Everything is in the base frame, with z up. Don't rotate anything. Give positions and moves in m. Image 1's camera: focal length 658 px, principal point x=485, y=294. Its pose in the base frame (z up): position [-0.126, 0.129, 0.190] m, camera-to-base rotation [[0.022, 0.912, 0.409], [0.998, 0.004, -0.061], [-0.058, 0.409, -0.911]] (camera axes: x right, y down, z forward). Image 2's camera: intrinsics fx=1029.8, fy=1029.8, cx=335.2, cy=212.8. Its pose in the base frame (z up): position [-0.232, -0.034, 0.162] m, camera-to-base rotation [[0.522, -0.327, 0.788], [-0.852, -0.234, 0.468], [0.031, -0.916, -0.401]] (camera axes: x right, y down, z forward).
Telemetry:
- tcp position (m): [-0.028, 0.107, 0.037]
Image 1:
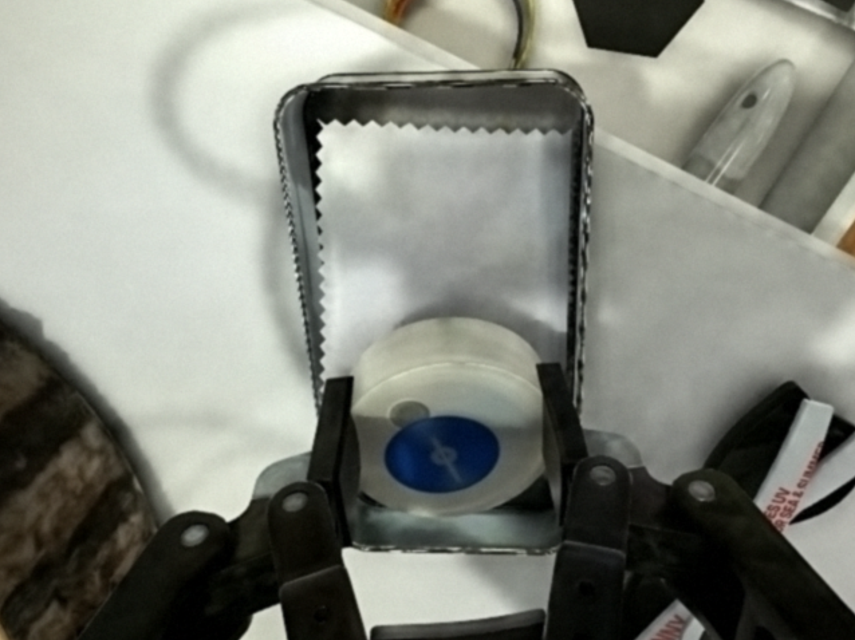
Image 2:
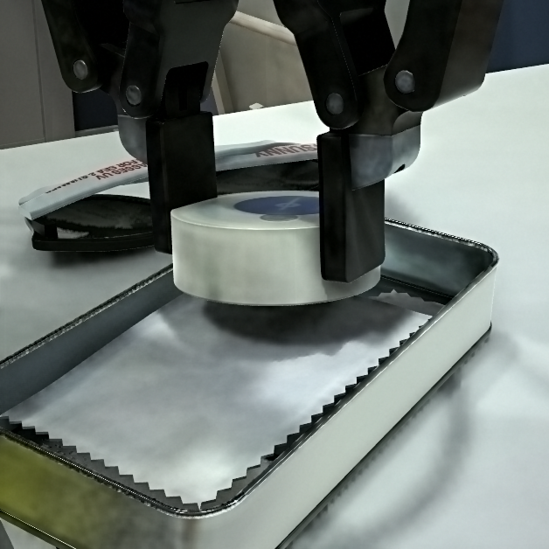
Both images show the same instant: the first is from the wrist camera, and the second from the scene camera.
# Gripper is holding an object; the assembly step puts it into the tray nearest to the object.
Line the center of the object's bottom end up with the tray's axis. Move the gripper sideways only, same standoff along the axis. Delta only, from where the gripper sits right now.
[-0.009, -0.001, 0.000]
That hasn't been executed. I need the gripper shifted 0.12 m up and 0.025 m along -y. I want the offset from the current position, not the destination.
[0.000, -0.025, 0.120]
